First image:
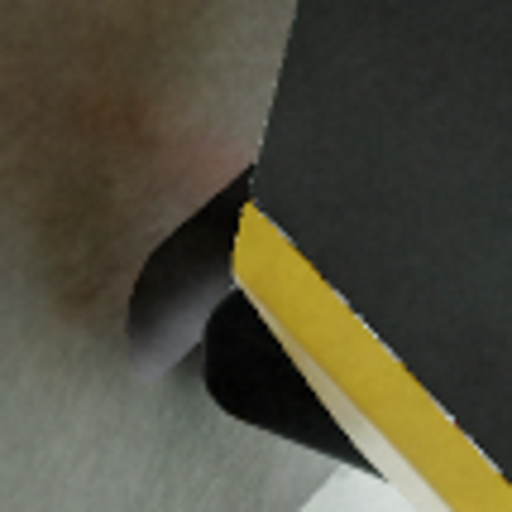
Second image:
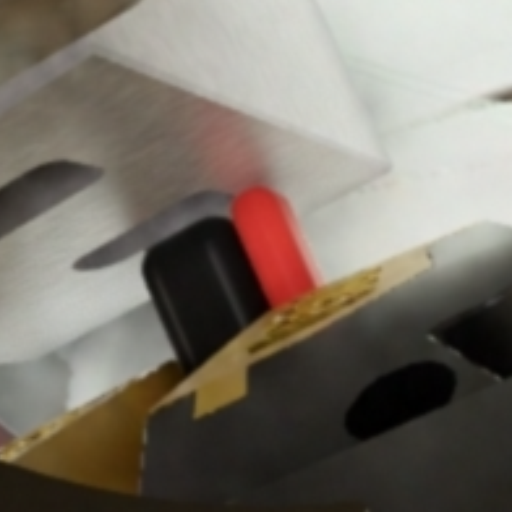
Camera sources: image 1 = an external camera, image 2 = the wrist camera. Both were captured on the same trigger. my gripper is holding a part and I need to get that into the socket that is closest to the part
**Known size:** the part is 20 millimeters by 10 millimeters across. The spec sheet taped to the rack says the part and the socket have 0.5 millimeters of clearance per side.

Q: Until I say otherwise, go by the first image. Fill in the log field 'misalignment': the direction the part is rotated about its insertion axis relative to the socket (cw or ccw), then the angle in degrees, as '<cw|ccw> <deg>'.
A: cw 4

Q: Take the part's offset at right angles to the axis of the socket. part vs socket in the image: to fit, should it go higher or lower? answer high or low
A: high

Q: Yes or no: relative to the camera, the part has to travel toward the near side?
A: Yes

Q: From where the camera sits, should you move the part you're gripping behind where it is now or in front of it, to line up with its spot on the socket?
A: In front

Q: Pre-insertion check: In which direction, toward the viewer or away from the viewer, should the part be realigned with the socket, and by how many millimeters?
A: Toward the viewer, 8 mm
